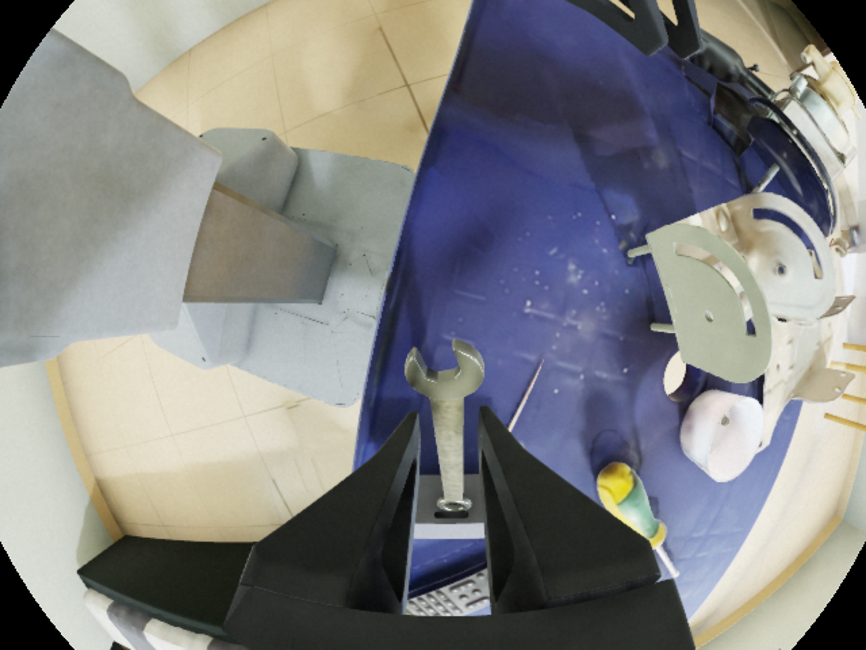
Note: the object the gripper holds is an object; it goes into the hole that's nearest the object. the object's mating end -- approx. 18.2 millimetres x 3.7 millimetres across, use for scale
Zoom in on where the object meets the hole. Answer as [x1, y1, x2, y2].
[370, 410, 510, 550]
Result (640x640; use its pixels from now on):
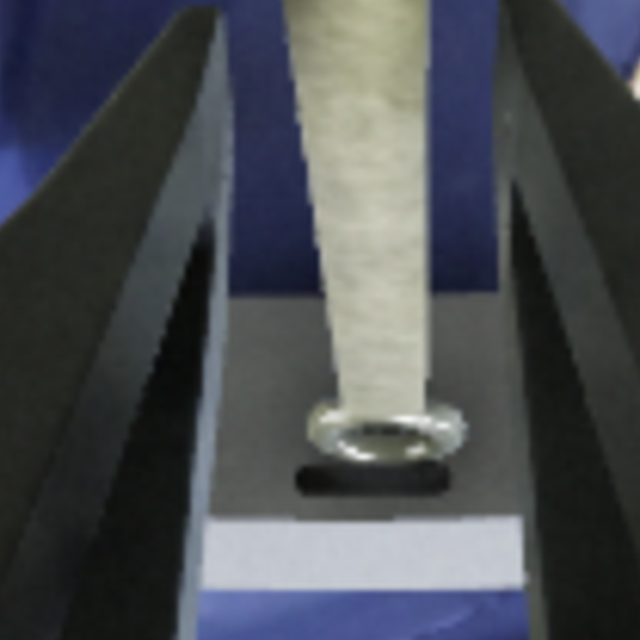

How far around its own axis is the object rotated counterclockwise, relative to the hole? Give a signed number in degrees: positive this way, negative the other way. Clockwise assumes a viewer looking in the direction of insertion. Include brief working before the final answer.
Across its leading end, its midline runs from (346, 453) to (428, 455)
Matched to the hole, that would run from (346, 455) to (428, 453)
So it's rolled about 2° clockwise
=> -2

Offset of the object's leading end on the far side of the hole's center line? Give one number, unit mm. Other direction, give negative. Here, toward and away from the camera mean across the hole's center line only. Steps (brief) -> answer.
Leading end at (387, 454), hole at (373, 479)
Gap along the axis ≈ 2.4 mm
Pushed straight in, it lands at (387, 463)
Its miss has a component of 15.3 px away from the camera
Scale that way ≈ 6.94 px/mm
Offset = 15.3 / 6.94 = 2.2 mm
=> 2.2

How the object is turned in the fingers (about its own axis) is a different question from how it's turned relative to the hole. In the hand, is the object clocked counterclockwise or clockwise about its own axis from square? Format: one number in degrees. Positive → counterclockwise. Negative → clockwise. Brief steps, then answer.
Across its leading end, its midline runs from (346, 453) to (428, 455)
Square in the fingers, that would run from (346, 455) to (428, 453)
So it's rolled about 3° clockwise
=> -3

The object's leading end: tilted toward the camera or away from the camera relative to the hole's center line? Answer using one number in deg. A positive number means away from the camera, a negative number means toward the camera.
10

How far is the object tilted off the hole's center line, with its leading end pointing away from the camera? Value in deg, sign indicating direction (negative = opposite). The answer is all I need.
10

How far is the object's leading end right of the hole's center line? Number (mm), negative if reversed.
1.8

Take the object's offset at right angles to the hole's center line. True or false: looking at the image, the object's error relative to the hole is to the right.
True
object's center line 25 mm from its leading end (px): (382, 379)
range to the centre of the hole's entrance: 19.4 cm
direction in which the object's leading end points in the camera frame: [0.08, 0.78, 0.62]
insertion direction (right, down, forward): [0.06, 0.87, 0.49]
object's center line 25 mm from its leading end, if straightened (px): (384, 346)
